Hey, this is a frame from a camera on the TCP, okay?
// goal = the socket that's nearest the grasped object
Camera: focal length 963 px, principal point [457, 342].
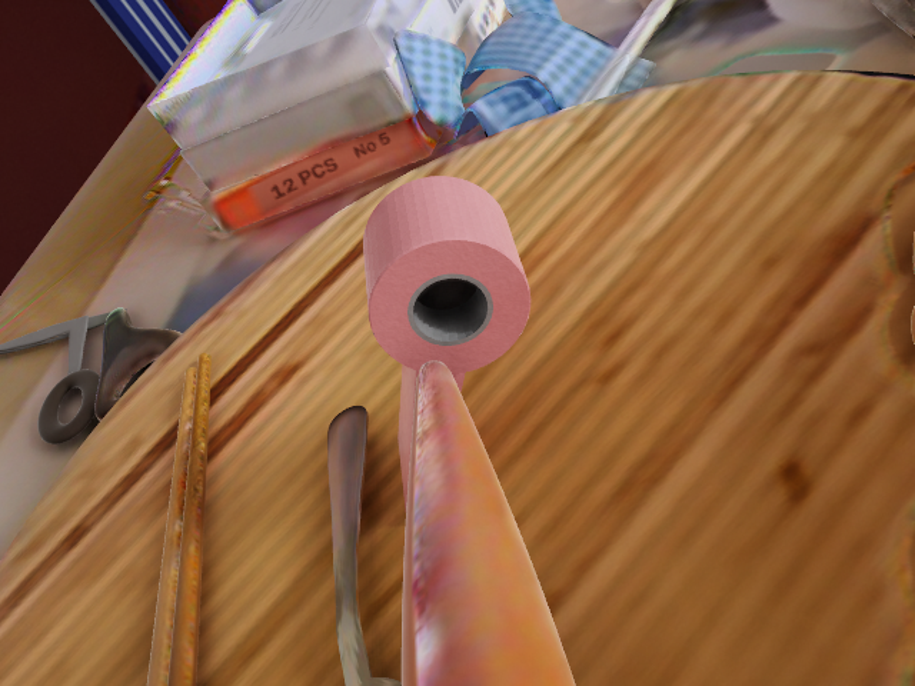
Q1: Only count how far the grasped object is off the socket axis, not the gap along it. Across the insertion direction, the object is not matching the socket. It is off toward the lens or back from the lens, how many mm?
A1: Back from the lens, 6.0 mm.
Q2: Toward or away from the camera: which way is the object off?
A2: Away from the camera
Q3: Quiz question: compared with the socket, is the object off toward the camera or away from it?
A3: Away from it
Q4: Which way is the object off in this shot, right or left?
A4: It's off to the left.
